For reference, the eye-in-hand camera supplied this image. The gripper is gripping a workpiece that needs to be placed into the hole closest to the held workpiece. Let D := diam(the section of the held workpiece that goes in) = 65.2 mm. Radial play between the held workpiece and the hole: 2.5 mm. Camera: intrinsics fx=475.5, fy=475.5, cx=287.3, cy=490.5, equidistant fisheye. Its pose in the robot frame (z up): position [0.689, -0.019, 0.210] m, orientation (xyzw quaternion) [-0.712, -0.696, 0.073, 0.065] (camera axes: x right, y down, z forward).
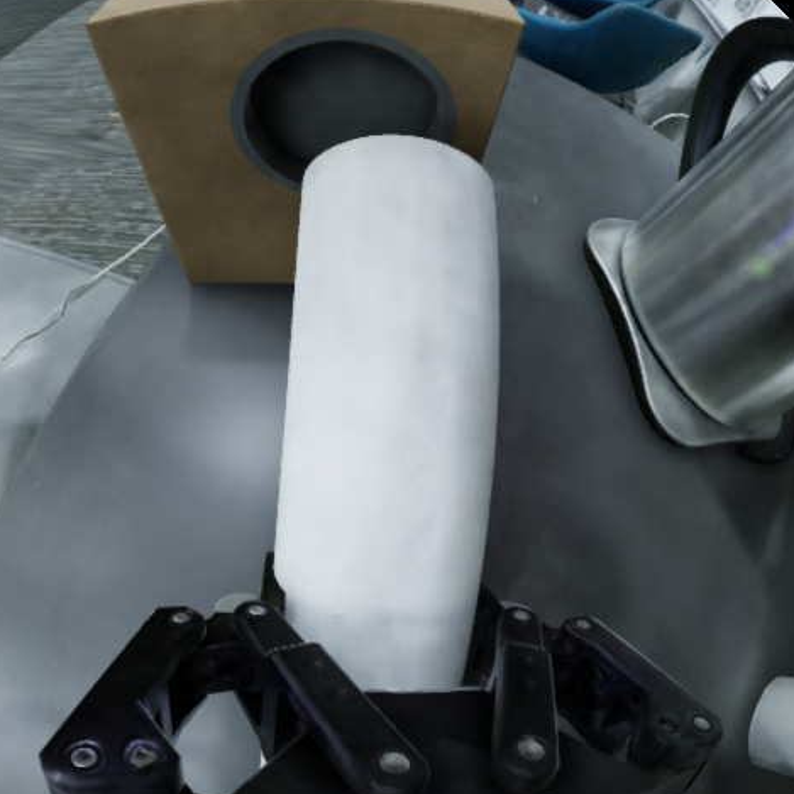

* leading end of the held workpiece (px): (397, 190)
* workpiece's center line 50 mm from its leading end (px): (395, 324)
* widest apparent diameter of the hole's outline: 200 px
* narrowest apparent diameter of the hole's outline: 151 px
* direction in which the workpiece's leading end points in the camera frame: [0.07, -0.99, -0.08]
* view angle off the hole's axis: 34 degrees
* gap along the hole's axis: 23 mm
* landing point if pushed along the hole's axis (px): (394, 152)
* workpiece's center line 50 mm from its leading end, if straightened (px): (404, 306)
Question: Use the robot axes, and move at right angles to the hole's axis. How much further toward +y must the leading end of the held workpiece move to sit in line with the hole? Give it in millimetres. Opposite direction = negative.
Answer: -20
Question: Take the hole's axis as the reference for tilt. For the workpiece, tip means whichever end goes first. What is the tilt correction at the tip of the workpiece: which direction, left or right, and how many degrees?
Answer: Left, 2°
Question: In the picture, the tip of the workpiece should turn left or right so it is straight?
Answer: left
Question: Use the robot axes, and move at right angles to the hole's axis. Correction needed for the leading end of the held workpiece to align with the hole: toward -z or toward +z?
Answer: +z
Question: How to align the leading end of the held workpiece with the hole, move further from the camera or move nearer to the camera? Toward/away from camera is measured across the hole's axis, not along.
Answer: nearer
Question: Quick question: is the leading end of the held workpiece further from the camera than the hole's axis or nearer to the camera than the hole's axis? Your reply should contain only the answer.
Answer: further
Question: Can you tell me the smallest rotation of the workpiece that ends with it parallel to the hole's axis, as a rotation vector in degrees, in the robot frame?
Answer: [-2, -16, 0]
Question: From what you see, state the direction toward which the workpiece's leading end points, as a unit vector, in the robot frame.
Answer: [-0.96, 0.10, 0.27]
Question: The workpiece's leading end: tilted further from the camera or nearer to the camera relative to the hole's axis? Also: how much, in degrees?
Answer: nearer, 15 degrees
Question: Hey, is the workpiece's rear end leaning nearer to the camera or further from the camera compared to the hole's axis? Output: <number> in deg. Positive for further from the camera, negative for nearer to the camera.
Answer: +15
